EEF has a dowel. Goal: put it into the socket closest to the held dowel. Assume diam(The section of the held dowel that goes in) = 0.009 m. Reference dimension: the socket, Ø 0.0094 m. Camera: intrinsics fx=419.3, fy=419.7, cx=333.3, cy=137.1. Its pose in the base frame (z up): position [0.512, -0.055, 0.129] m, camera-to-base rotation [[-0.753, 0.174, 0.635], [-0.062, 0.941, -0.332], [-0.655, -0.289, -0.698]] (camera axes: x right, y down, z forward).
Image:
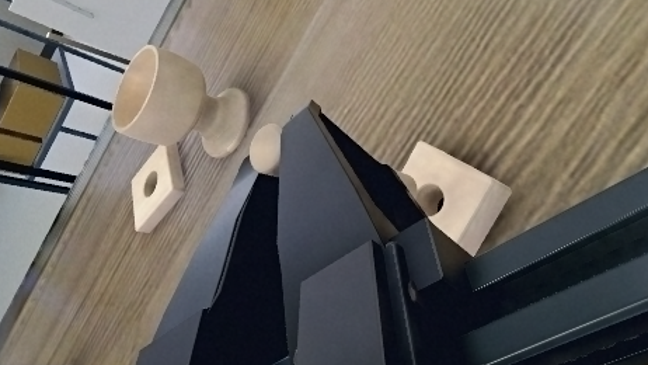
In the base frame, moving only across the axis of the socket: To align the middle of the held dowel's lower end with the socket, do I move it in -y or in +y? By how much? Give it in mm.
1.7 mm -y
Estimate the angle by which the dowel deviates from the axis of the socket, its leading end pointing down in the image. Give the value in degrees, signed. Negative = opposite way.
-1.3
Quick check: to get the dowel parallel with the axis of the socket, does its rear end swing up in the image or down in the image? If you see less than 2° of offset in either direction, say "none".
none
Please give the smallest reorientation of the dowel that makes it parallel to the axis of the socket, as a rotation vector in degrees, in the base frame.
[3, 3, 0]
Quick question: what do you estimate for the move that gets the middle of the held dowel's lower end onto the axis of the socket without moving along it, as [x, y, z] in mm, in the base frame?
[3.7, -1.7, 0.0]
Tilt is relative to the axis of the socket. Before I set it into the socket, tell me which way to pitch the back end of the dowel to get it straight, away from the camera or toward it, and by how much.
Away from the camera by 4.2°
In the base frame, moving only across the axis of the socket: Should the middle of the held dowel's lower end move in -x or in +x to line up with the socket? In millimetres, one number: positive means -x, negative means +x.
-3.7
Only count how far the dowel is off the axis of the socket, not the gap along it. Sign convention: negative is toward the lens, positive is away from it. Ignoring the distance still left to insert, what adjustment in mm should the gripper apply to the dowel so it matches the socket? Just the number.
4.1
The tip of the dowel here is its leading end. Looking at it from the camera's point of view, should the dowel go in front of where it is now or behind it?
behind
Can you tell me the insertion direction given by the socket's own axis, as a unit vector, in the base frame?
[0.00, 0.00, -1.00]
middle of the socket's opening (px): (428, 199)
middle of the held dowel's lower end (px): (402, 190)
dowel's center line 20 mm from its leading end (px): (359, 176)
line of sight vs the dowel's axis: 30.4°
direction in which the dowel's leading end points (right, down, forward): [0.61, 0.25, 0.75]
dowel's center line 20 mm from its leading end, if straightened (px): (355, 173)
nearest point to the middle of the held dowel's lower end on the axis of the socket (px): (390, 185)
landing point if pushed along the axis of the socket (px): (439, 204)
